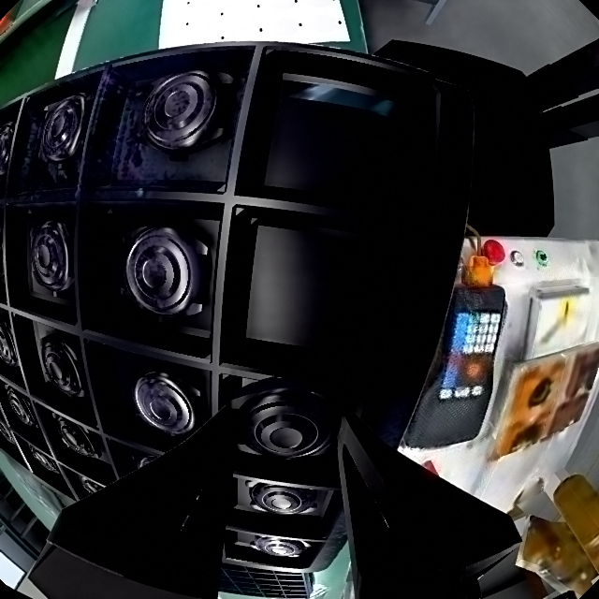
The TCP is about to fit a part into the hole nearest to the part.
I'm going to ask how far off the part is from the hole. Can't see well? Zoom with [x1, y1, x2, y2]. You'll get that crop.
[90, 190, 460, 560]
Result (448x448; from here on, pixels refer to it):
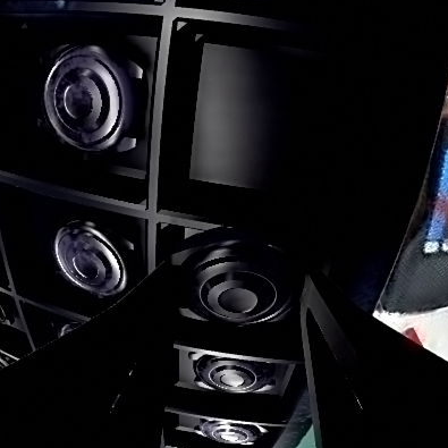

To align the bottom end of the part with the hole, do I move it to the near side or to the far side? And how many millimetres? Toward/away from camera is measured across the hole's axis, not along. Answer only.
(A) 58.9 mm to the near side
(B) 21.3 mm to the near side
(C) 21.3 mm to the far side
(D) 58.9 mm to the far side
C

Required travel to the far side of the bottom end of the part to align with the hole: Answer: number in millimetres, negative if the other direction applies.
21.3

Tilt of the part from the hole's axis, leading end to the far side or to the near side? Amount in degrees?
8° to the near side

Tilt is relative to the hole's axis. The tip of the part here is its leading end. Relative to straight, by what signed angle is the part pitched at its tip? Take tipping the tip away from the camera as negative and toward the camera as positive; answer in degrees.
+8°

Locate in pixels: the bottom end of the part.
(238, 270)

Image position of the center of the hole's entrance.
(247, 306)

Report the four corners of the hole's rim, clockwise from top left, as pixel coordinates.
(157, 222), (361, 250), (318, 361), (157, 340)

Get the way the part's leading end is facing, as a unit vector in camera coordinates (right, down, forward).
[-0.02, -0.39, 0.92]

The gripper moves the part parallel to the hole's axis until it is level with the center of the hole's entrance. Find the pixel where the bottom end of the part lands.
(240, 259)

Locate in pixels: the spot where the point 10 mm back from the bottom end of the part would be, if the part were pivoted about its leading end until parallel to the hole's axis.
(236, 290)
